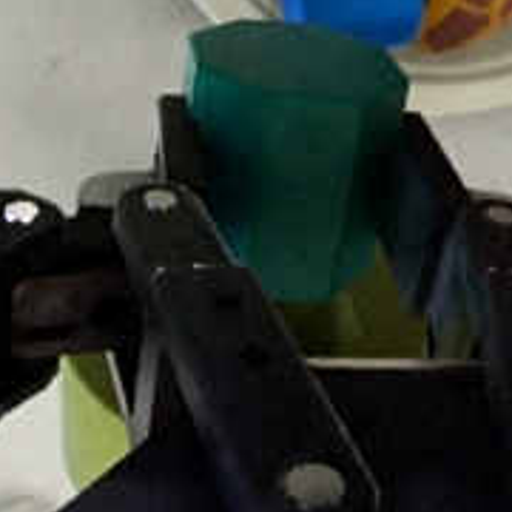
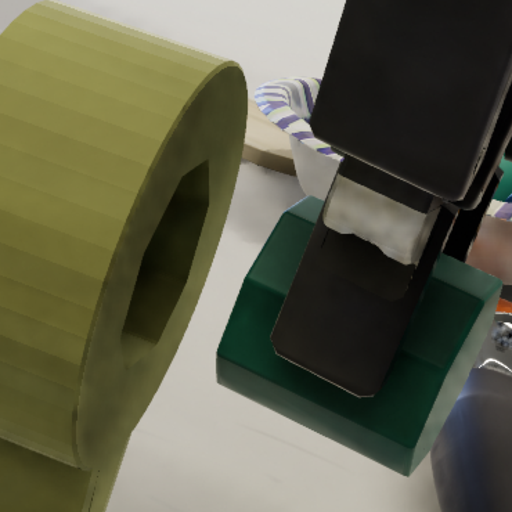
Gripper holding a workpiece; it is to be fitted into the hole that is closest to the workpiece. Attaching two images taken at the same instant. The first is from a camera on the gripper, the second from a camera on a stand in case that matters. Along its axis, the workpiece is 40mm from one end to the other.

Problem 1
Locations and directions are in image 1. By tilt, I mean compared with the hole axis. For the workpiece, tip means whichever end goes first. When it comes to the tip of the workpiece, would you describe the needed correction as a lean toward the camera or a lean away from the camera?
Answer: Away
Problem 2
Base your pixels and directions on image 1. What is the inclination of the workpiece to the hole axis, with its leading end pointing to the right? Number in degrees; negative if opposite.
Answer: -2
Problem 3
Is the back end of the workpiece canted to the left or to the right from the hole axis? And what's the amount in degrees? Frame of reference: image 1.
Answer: Right, 2 degrees
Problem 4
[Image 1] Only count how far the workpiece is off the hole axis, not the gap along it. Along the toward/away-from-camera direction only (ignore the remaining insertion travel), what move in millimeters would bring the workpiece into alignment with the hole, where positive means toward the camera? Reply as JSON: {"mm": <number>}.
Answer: {"mm": -2.2}
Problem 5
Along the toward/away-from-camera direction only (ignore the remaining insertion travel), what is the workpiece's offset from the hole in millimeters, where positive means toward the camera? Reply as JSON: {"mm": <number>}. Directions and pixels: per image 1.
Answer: {"mm": 2.2}
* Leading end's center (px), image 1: x=268, y=246
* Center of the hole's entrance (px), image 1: x=257, y=310
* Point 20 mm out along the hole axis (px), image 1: x=268, y=233
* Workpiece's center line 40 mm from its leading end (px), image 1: x=298, y=53
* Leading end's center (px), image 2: x=259, y=290
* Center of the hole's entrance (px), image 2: x=166, y=268
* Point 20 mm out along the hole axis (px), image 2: x=264, y=304
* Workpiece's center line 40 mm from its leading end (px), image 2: x=455, y=383
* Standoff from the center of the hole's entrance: 18.3 mm
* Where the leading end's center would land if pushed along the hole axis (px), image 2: x=170, y=257
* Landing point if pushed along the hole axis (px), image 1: x=258, y=317
